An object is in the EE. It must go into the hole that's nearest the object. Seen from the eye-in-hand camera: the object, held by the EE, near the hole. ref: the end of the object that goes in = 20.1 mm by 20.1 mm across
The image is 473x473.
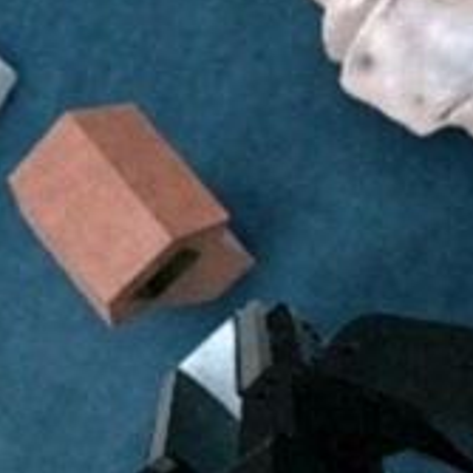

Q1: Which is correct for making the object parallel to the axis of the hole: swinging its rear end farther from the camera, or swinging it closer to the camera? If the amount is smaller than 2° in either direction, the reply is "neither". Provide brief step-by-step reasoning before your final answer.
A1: If it were straight, the object would be seen about 83° from end-on
It's seen about 83° from end-on
Its rear end leans 83 - 83 = 0°
=> neither

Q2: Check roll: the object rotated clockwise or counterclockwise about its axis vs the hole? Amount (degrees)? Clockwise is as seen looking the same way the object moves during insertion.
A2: 6° counterclockwise
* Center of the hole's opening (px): (168, 275)
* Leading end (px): (214, 331)
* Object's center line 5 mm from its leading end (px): (226, 346)
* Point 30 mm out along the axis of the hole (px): (234, 355)
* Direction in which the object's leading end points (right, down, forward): [-0.63, -0.77, 0.13]
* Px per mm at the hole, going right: 3.5

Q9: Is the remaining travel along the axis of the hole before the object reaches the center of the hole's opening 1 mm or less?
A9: No
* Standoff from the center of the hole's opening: 22.4 mm
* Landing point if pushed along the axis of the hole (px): (163, 268)
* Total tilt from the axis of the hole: 0°
